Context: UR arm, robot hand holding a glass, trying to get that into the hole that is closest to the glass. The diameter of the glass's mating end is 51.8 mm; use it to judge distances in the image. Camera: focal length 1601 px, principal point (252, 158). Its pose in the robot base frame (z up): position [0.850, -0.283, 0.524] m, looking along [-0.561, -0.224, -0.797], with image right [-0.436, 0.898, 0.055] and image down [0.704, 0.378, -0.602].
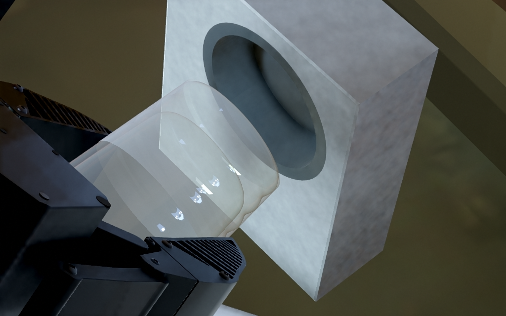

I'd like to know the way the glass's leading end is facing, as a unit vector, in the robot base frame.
[-0.92, 0.34, 0.17]

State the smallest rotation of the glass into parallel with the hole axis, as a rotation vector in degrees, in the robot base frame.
[-4, -9, -1]

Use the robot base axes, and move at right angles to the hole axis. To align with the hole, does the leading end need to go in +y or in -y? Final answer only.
-y

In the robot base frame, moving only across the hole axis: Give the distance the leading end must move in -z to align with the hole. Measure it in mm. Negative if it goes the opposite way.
-4.3

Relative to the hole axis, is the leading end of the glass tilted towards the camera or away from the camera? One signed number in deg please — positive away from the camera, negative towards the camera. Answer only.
-8

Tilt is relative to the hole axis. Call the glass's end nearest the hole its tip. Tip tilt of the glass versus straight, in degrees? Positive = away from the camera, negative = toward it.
-8°

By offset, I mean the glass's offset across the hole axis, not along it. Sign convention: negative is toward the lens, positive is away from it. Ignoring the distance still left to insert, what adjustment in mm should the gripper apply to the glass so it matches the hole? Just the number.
-3.2

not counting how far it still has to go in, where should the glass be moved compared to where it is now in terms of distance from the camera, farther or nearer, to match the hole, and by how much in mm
nearer, 3.2 mm
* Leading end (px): (233, 133)
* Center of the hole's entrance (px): (262, 102)
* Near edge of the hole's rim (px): (293, 81)
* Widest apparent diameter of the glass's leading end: 140 px
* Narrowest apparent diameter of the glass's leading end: 43 px
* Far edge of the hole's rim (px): (234, 122)
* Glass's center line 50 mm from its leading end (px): (126, 223)
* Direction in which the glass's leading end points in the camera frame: [0.72, -0.62, 0.31]
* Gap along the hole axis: 14.7 mm
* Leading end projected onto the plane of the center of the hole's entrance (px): (264, 112)
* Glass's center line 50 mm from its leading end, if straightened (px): (122, 208)
